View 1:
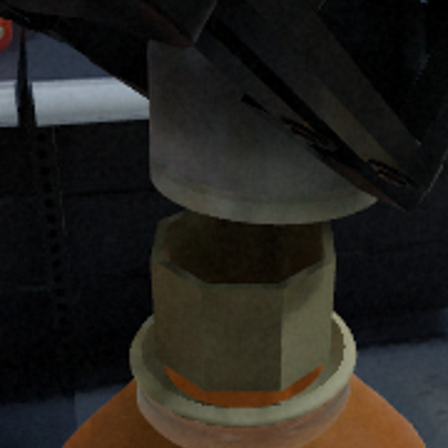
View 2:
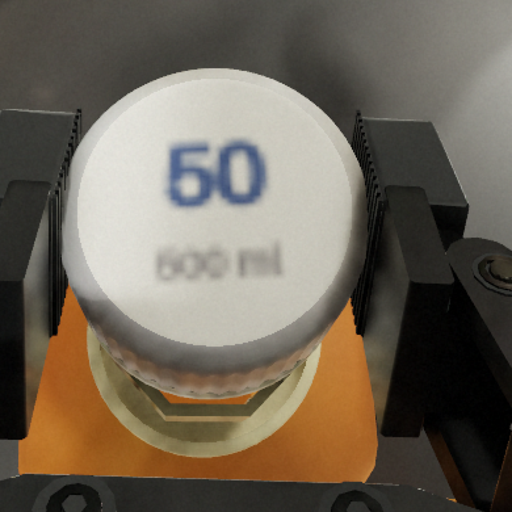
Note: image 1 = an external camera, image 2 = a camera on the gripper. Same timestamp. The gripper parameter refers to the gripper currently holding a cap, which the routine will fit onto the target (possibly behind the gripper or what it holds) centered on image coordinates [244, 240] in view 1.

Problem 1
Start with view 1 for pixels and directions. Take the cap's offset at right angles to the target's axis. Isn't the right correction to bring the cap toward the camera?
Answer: Yes

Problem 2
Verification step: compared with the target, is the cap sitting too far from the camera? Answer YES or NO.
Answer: YES

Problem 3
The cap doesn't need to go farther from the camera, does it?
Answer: No, it doesn't.

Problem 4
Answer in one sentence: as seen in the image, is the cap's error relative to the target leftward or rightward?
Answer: Its error is rightward.

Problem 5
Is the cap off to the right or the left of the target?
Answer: It's off to the right.

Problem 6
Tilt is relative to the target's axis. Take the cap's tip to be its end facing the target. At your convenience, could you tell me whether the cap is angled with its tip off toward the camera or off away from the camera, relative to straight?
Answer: Toward

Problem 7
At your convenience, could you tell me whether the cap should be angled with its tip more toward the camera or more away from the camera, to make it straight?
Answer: Away

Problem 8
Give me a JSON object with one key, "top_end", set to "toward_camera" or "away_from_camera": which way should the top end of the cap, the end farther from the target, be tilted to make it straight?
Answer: {"top_end": "toward_camera"}
